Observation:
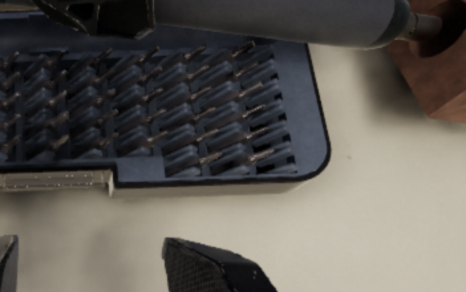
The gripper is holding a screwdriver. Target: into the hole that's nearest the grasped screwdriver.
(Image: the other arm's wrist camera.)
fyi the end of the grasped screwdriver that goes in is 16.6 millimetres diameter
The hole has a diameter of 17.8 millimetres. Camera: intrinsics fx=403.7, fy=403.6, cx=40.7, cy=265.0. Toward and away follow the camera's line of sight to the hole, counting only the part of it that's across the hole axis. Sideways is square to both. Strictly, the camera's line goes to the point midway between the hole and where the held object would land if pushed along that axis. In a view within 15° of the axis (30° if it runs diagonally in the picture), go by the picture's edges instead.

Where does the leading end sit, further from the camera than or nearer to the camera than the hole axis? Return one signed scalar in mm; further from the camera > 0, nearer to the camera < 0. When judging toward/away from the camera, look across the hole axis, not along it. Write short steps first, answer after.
Leading end at (430, 30), hole at (437, 29)
Gap along the axis ≈ 4.8 mm
Pushed straight in, it lands at (441, 32)
Its miss has a component of 5.0 px nearer to the camera
Scale that way ≈ 2.72 px/mm
Offset = 5.0 / 2.72 = 1.8 mm
So: -1.8
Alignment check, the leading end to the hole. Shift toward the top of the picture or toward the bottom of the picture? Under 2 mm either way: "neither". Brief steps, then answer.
Leading end at (430, 30), hole at (437, 29)
Gap along the axis ≈ 4.8 mm
Pushed straight in, it lands at (441, 32)
Its miss has a component of 1.9 px toward the bottom of the picture
Scale that way ≈ 3.95 px/mm
Offset = 1.9 / 3.95 = 0.5 mm
So: neither
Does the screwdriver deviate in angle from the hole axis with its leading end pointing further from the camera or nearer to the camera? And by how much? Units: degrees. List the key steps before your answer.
If it were straight, the screwdriver would be seen about 40° from end-on
It's seen about 42° from end-on
Its rear end leans 42 - 40 = 2° further from the camera, so its leading end points nearer to the camera
So: nearer, 2°
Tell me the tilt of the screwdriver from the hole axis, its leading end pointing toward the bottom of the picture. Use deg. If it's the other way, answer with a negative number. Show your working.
Leading end at (430, 30)
50 mm back along its center line: (302, 11)
If it were straight, that would be at (309, 6)
The difference has a component of 7.0 px toward the bottom of the picture
At about 4.09 px/mm, that's 7.0 / 4.09 = 1.7 mm
Its rear end leans asin(1.7 / 50) = 2° that way, so its leading end points toward the top of the picture
So: -2
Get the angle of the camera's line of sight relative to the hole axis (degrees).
40°
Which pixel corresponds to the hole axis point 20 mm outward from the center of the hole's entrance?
(392, 20)
